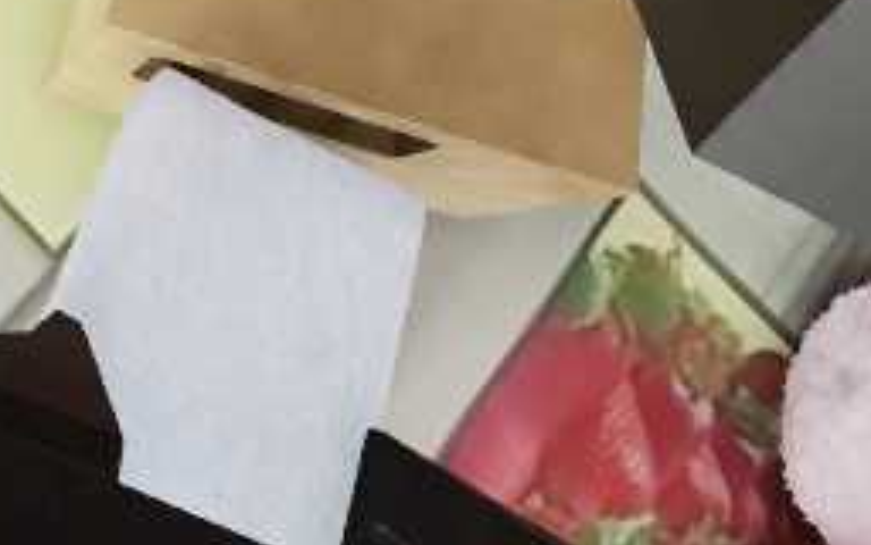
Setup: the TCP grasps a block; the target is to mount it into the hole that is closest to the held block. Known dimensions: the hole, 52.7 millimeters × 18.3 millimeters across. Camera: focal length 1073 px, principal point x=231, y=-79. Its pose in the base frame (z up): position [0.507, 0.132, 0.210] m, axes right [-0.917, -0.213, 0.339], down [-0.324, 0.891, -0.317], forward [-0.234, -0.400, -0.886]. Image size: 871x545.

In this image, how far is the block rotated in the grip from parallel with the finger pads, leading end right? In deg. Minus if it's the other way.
0
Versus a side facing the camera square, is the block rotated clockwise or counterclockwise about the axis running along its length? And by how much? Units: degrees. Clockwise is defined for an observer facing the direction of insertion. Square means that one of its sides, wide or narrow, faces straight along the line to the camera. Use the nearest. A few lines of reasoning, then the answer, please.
Across its leading end, its midline runs from x=148, y=77 to x=407, y=210
Square to the camera, that would run from x=138, y=98 to x=427, y=194
So it's rolled about 20° clockwise
Final answer: 20 degrees clockwise
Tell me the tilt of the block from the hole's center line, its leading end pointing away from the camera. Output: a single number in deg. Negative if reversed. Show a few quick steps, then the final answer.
If it were straight, the block would be seen about 77° from end-on
It's seen about 64° from end-on
Its back end leans 77 - 64 = 13° closer to the camera, so its leading end points farther from the camera
Final answer: +13
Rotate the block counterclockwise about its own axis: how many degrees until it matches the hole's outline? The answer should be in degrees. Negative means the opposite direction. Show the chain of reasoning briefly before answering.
Across its leading end, its midline runs from x=148, y=77 to x=407, y=210
Matched to the hole, that would run from x=147, y=78 to x=409, y=209
So it's rolled about 2° clockwise
Final answer: +2
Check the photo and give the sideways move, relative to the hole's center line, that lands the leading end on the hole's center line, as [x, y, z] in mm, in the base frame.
[0.4, 0.0, -0.6]
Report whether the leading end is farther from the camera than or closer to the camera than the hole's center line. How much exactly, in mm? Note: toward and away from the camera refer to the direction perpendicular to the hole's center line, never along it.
Hard to tell from this view: probably between 7.0 mm closer and 4.0 mm farther. A closer look or another angle would help.
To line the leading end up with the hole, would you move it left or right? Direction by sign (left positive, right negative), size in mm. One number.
+0.6
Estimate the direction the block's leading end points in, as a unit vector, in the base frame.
[-0.17, -0.97, -0.18]
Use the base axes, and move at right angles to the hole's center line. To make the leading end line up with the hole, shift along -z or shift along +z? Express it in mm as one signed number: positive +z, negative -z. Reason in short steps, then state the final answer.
Move right ≈ -0.6 mm, along [-0.94, 0.00, 0.34]
Move farther from the camera ≈ 0.5 mm, along [-0.34, 0.00, -0.94]
z: -0.6 × 0.34 + 0.5 × -0.94 = -0.7 mm
Final answer: -0.7
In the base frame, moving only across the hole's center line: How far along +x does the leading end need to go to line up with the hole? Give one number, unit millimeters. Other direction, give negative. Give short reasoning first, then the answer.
Move right ≈ -0.6 mm, along [-0.94, 0.00, 0.34]
Move farther from the camera ≈ 0.5 mm, along [-0.34, 0.00, -0.94]
x: -0.6 × -0.94 + 0.5 × -0.34 = 0.4 mm
Final answer: +0.4
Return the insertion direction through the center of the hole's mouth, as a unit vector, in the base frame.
[0.00, -1.00, 0.00]
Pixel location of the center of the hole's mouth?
x=284, y=110
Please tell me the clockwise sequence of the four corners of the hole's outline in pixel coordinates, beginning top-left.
x=126, y=76, x=155, y=54, x=445, y=146, x=394, y=159
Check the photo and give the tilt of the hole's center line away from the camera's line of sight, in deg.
76
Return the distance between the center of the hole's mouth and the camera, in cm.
18.7 cm
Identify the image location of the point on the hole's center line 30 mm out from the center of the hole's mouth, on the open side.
x=248, y=291
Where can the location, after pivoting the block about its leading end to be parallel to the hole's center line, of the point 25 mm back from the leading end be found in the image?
x=250, y=298
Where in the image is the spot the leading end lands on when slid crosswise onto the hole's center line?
x=277, y=145
